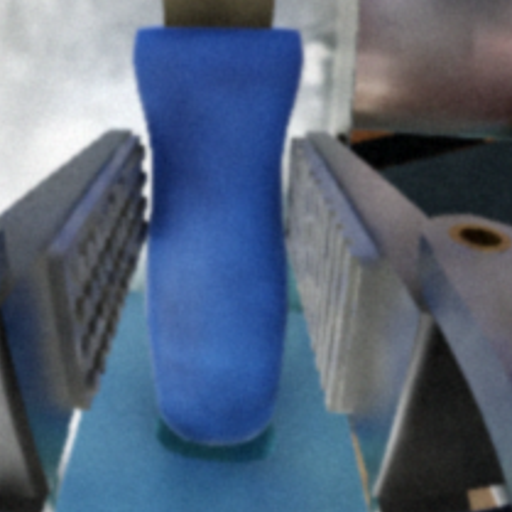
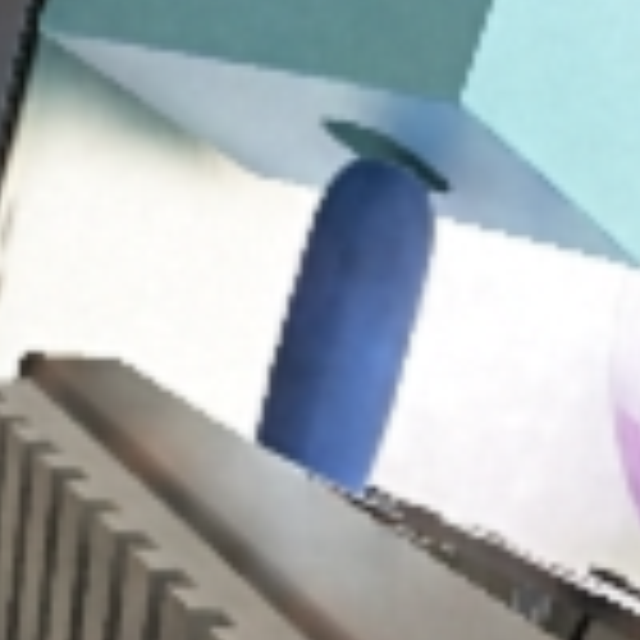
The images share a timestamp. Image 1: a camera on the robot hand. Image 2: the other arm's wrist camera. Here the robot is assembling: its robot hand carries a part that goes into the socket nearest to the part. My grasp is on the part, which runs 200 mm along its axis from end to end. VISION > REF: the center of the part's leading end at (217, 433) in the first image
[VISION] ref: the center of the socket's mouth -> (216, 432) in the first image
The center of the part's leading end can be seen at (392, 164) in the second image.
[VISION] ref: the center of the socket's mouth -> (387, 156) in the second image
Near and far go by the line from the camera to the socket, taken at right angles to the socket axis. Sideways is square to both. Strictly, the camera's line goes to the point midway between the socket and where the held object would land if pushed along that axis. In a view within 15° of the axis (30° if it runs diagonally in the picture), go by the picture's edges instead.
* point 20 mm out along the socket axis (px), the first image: (226, 383)
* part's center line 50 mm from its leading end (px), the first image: (216, 287)
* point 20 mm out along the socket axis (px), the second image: (354, 249)
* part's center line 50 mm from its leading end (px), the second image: (327, 409)
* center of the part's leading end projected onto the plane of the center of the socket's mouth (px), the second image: (394, 157)
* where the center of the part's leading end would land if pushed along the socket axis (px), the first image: (216, 437)
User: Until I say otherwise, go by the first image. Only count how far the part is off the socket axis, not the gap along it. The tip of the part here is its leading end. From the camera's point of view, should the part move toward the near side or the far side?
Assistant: Toward the far side.
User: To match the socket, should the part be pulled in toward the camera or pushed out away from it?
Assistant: Pushed out
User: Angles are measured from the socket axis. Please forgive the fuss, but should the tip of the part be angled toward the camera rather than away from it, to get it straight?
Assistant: Yes
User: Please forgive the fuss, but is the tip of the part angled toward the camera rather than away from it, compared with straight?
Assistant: No
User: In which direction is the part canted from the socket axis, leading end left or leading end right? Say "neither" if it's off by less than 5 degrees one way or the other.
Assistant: right
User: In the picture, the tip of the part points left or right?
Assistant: right
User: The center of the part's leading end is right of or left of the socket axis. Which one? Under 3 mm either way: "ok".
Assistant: ok
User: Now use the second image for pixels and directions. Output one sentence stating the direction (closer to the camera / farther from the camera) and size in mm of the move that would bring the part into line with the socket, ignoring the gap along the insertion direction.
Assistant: Move it 1.3 mm farther from the camera.
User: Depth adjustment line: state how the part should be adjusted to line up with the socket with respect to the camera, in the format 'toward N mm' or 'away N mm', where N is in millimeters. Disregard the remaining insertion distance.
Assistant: away 1.3 mm
